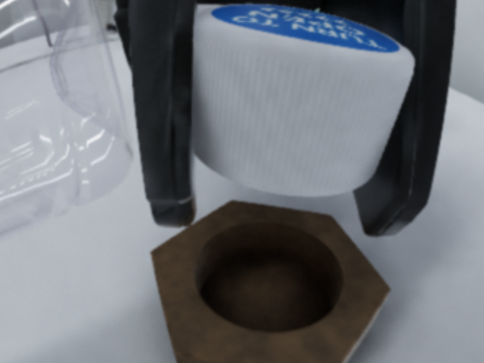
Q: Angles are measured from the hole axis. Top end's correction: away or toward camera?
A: away
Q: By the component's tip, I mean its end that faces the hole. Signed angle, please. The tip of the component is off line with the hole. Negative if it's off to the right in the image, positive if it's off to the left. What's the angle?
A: 3°
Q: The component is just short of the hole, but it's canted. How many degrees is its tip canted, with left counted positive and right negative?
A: +3°
